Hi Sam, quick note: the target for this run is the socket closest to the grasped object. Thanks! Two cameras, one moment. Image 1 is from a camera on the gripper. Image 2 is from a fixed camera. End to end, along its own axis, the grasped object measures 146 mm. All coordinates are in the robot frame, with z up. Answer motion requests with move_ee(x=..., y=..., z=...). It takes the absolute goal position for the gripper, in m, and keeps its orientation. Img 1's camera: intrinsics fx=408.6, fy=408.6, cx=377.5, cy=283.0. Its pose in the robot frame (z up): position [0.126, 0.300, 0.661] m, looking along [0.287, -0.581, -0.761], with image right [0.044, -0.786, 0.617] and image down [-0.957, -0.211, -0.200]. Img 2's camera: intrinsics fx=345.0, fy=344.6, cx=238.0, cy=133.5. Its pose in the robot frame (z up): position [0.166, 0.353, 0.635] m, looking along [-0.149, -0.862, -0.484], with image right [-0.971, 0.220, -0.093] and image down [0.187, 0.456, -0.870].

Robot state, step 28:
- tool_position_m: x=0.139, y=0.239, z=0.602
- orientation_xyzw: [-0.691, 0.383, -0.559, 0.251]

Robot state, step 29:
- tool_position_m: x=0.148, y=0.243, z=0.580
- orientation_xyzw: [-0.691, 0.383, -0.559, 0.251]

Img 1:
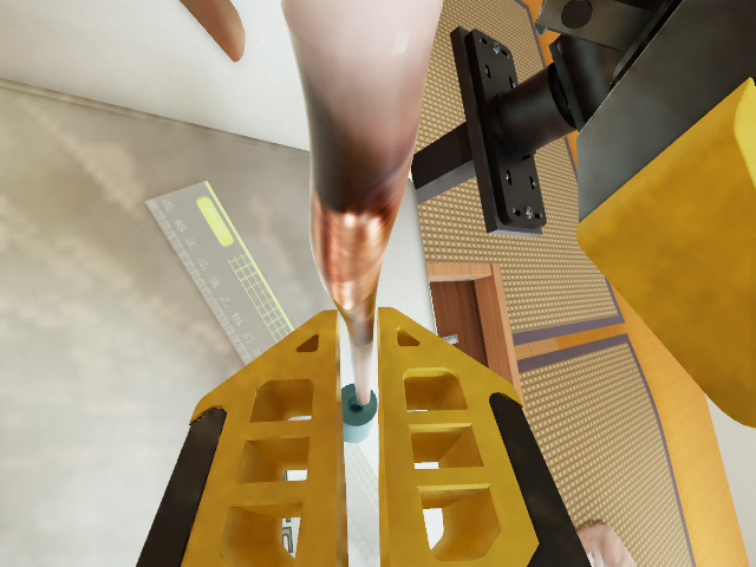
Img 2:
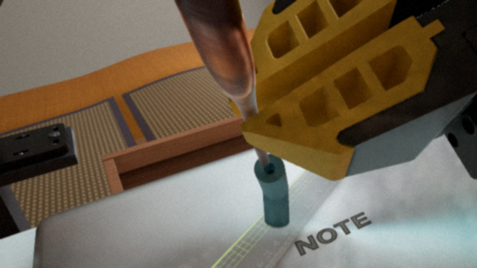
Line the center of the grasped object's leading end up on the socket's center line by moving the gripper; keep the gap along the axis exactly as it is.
move_ee(x=0.147, y=0.245, z=0.579)

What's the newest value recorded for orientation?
[-0.691, 0.383, -0.559, 0.251]

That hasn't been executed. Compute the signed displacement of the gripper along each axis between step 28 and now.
x=0.009, y=0.004, z=-0.022
